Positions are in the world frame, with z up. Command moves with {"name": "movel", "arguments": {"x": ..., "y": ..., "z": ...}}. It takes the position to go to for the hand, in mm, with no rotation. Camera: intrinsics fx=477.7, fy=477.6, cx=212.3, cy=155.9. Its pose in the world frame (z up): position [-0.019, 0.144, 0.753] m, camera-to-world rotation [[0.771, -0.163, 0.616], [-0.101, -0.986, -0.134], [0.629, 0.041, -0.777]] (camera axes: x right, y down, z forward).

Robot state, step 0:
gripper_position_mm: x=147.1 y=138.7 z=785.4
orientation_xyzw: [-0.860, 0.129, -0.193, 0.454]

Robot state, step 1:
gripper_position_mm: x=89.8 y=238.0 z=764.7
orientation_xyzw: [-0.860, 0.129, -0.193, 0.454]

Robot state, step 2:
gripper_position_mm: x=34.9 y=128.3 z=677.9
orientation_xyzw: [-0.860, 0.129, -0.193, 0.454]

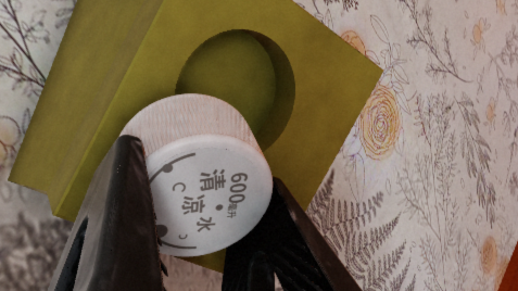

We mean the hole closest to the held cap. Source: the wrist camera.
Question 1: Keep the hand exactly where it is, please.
{"name": "movel", "arguments": {"x": 34.9, "y": 128.3, "z": 677.9}}

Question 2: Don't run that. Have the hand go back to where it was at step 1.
{"name": "movel", "arguments": {"x": 89.8, "y": 238.0, "z": 764.7}}
